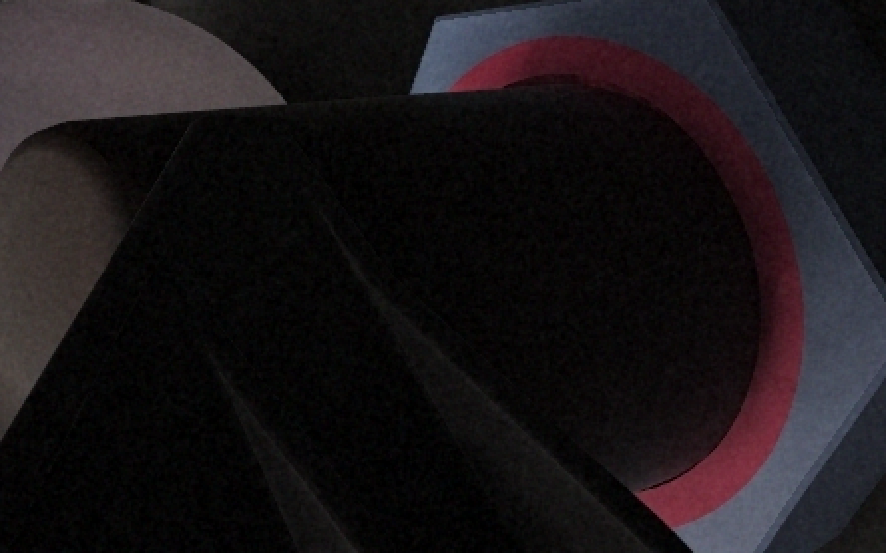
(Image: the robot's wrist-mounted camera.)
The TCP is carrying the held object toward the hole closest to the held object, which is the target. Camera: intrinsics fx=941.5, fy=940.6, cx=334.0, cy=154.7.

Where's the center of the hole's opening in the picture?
(557, 281)
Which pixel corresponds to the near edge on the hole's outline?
(747, 237)
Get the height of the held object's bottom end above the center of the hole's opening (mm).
2 mm
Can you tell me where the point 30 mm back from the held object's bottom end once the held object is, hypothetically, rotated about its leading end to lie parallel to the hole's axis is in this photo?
(463, 308)
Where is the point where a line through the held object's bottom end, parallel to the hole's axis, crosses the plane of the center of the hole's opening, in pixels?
(573, 282)
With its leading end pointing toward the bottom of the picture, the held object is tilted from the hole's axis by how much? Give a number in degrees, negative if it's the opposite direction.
+0.7
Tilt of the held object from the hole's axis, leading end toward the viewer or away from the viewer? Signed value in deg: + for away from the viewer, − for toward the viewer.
+1.2
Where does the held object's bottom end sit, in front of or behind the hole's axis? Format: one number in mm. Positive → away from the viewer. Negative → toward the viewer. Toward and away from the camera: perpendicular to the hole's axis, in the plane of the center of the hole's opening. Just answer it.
-4
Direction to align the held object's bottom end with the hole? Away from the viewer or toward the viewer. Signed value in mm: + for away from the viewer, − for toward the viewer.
+4
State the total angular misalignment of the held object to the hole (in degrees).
1.3 degrees
